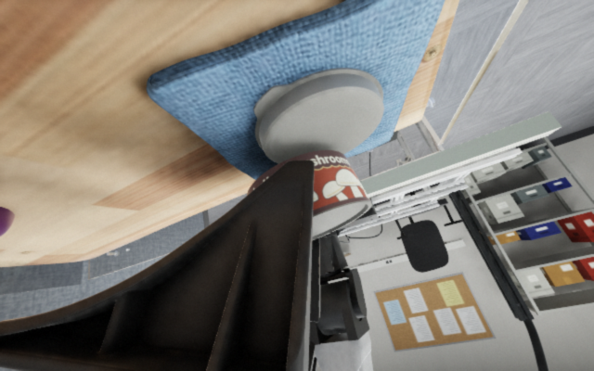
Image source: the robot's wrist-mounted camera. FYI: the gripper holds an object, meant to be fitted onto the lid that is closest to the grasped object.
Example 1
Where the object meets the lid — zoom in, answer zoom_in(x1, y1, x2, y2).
zoom_in(160, 20, 450, 310)
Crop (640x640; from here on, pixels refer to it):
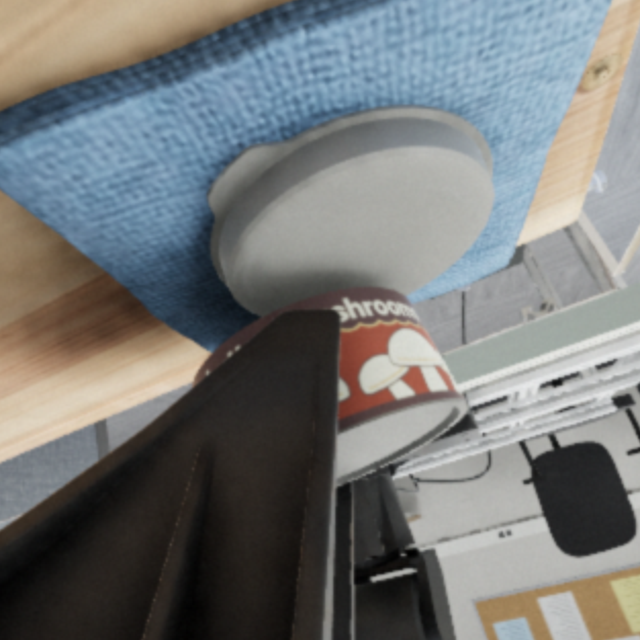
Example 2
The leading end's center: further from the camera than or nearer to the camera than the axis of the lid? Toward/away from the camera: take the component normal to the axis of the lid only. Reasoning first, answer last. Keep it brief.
Leading end at [306, 361], lid at [360, 258]
Gap along the axis ≈ 10.2 mm
Pushed straight on, it lands at [297, 329]
Its miss has a component of 46.7 px further from the camera
Scale that way ≈ 1.77 px/mm
Offset = 46.7 / 1.77 = 26.4 mm
So: Further
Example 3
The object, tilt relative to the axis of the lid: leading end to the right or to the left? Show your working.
Leading end at [306, 361]
30 mm back along its center line: [348, 460]
If it were straight, that would be at [336, 465]
The difference has a component of 13.8 px to the right
At about 3.87 px/mm, that's 13.8 / 3.87 = 3.6 mm
Its tail end leans asin(3.6 / 30) = 7° that way, so its leading end points to the left
So: Left
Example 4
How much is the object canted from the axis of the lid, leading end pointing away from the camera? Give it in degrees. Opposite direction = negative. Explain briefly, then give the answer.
If it were straight, the object would be seen about 70° from end-on
It's seen about 67° from end-on
Its tail end leans 70 - 67 = 3° nearer to the camera, so its leading end points further from the camera
So: 3
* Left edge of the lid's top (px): [233, 301]
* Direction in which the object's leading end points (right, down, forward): [-0.36, -0.85, 0.39]
